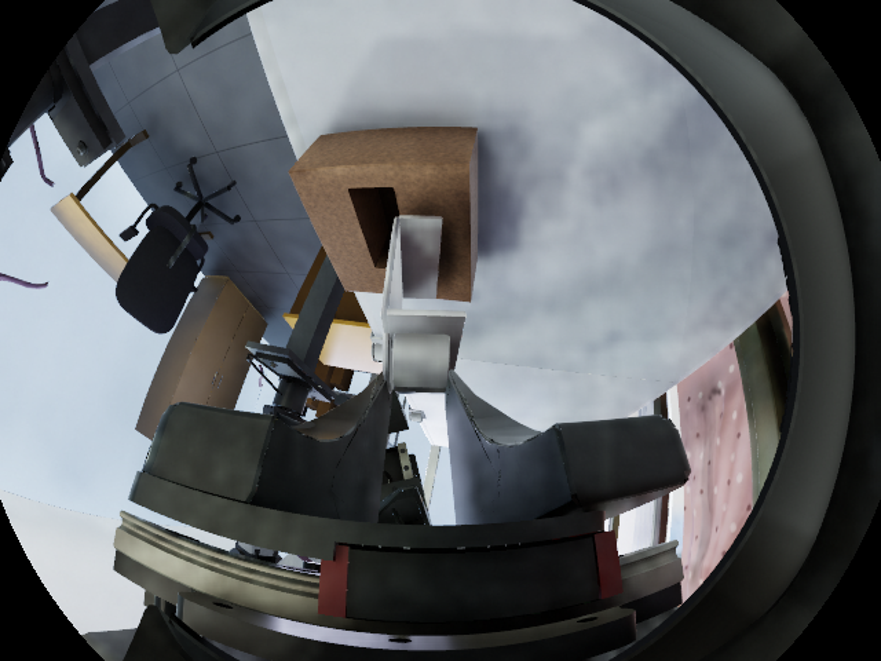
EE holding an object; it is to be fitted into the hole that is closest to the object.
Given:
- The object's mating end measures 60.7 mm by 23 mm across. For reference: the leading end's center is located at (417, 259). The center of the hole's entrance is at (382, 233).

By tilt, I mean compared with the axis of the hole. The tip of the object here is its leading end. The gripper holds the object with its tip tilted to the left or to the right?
The tip is tilted to the left.
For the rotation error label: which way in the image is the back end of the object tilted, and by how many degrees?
Right, 8.4°
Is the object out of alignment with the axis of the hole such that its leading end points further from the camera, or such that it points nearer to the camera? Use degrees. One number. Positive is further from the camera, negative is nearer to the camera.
7.9
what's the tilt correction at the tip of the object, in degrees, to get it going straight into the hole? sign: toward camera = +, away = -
+7.9°
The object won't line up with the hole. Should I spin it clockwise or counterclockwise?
Spin it 7.5° counterclockwise.
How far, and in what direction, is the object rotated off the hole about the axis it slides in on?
7.5 degrees clockwise
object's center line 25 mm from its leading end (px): (415, 294)
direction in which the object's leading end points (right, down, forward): [-0.01, -0.83, 0.56]
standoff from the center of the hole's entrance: 8.3 mm
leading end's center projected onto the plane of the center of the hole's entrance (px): (421, 248)
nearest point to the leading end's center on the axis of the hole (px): (378, 243)
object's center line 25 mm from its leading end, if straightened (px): (407, 296)
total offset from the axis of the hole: 23.1 mm
